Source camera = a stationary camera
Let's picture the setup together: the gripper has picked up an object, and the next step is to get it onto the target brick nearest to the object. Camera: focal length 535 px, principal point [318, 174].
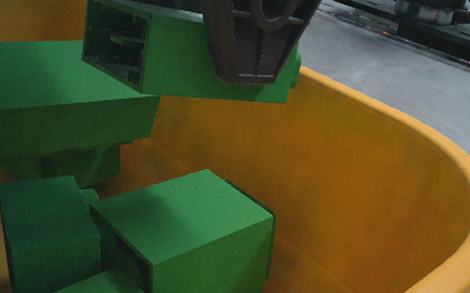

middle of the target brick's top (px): [183, 209]
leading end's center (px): [186, 83]
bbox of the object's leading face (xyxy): [80, 60, 286, 104]
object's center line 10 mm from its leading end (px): [192, 41]
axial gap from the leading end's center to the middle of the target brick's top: 37 mm
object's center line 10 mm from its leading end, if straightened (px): [187, 42]
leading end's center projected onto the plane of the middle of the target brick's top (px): [181, 210]
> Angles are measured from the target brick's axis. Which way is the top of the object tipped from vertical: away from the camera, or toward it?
away
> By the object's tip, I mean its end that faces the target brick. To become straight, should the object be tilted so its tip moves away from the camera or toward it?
It should be tilted so its tip moves away from the camera.
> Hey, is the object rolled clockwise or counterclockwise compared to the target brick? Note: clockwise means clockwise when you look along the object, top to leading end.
clockwise
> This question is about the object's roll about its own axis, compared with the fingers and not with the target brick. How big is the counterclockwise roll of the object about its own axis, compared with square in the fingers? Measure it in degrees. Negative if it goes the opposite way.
-2
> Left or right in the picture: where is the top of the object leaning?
Right
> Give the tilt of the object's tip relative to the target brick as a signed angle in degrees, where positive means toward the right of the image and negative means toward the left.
-6°
